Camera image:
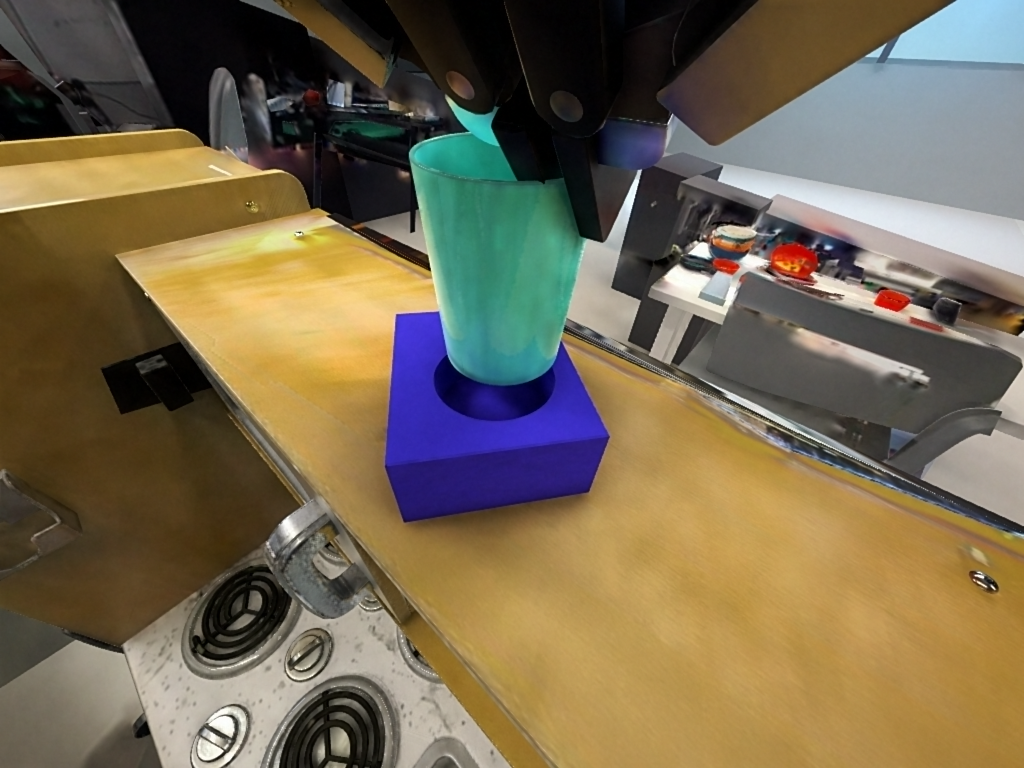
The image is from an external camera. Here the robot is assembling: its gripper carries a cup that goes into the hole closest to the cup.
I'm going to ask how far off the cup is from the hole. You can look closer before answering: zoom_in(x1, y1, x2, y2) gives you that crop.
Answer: zoom_in(290, 90, 740, 540)
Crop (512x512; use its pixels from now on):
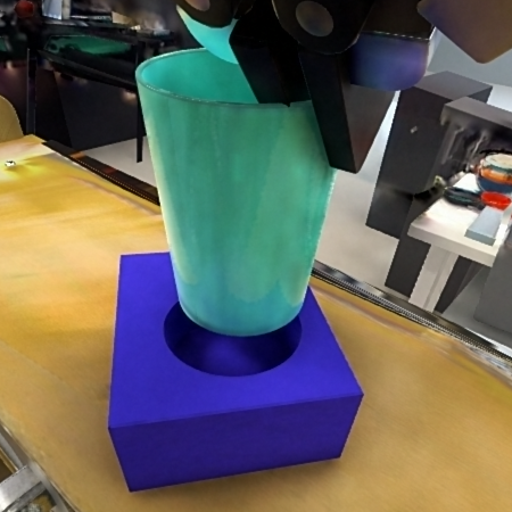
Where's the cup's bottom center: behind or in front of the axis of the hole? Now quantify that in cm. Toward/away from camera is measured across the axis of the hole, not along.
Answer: Behind, 0.65 cm
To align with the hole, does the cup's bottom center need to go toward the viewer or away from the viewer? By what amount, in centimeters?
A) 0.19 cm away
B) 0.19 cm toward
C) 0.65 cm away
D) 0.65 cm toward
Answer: D
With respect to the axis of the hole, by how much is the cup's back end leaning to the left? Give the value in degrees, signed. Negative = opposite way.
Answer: 1
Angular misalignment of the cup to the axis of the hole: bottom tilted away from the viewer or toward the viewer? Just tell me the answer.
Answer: Away
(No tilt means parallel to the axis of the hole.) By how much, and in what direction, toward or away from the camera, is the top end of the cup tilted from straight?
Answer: 2° toward the camera
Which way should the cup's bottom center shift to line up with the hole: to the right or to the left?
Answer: Left
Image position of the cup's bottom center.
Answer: (241, 294)
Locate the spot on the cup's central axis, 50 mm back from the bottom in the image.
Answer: (244, 139)
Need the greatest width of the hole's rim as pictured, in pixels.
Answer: 139 px
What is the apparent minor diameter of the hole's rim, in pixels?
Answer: 92 px
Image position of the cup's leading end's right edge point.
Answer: (303, 295)
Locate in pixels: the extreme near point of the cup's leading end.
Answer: (240, 338)
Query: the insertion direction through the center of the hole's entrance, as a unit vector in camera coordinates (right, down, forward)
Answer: [-0.05, 0.73, 0.68]
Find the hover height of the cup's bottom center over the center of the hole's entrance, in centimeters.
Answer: 0.80 cm
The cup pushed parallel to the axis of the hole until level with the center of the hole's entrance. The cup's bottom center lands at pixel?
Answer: (241, 312)
